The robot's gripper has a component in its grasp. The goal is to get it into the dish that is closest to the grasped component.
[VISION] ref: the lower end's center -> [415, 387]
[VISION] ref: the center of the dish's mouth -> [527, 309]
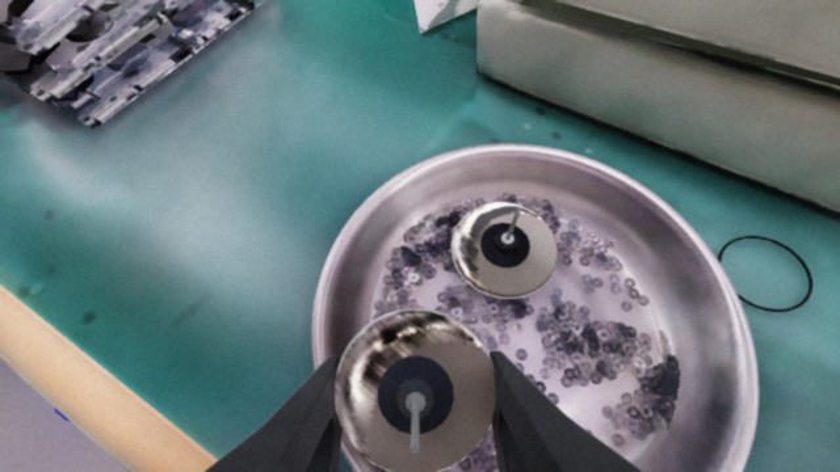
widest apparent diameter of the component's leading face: 161 px
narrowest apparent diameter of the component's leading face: 157 px
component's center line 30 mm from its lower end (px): [415, 444]
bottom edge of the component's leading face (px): [415, 468]
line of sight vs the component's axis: 18 degrees
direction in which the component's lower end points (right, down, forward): [-0.01, 0.04, 1.00]
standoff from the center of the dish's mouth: 15 mm
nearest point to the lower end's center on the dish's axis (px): [539, 291]
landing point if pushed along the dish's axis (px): [416, 395]
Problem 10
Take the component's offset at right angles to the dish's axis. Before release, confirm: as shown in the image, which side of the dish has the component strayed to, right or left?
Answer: Left
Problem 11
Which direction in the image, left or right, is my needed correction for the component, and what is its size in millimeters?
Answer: Right, 34 mm
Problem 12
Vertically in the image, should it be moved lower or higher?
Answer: Higher
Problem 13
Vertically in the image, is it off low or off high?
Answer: Low
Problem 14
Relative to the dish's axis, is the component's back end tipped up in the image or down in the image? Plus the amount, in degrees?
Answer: down, 26 degrees
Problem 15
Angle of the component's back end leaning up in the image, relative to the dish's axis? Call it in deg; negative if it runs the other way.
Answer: -26
